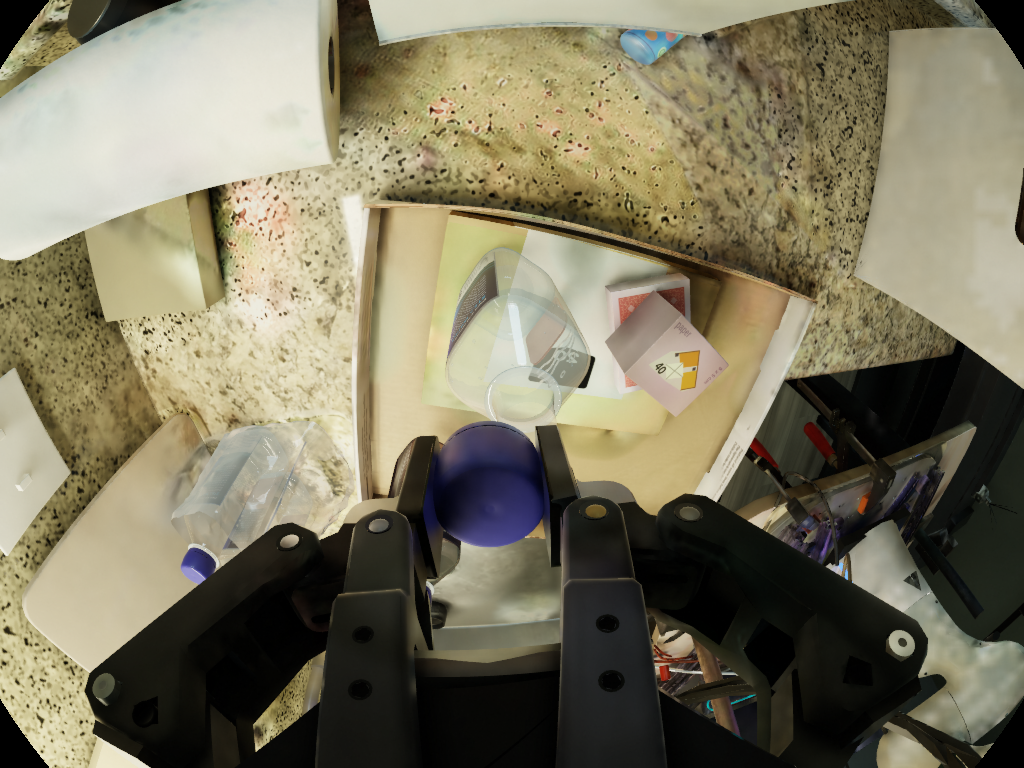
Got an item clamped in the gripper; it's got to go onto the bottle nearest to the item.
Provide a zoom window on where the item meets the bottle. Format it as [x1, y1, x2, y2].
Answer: [320, 200, 680, 560]
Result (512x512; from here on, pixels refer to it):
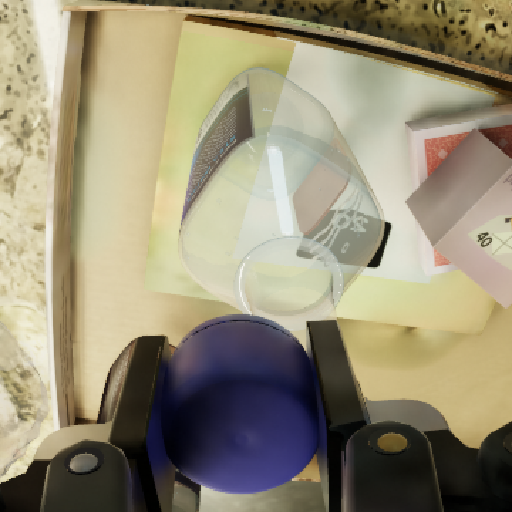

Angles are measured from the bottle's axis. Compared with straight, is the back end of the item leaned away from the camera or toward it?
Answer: Toward the camera

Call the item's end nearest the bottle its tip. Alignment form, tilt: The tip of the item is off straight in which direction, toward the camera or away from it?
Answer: The tip is off straight by 10° away from the camera.

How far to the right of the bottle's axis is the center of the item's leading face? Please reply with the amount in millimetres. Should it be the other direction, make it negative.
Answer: -14.0

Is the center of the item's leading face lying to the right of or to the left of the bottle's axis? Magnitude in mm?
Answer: Left, 14.0 mm

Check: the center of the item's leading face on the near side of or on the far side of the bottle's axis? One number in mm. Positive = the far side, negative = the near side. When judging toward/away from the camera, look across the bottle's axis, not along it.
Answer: -15.4
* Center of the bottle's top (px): (294, 322)
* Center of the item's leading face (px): (239, 375)
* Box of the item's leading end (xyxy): [169, 311, 310, 431]
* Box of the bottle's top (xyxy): [253, 288, 336, 355]
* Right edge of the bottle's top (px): (336, 318)
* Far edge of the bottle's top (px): (296, 355)
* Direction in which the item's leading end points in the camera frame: [-0.06, -0.35, 0.94]
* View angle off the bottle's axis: 36°
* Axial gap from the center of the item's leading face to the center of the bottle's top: 37.4 mm
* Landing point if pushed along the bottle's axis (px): (237, 279)
